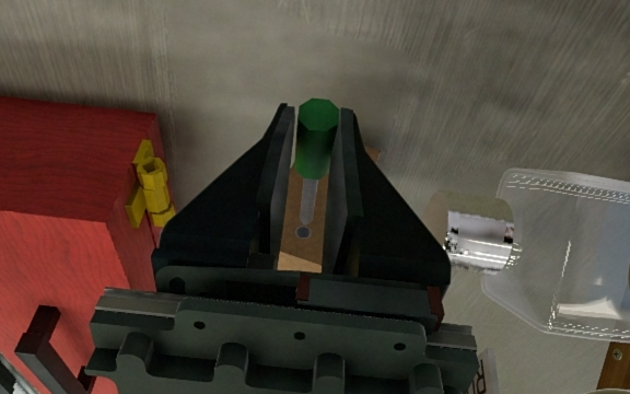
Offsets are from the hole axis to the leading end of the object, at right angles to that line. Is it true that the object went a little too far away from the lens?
No
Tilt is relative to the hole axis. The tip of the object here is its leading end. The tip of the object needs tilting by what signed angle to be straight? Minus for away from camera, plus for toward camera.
+10°
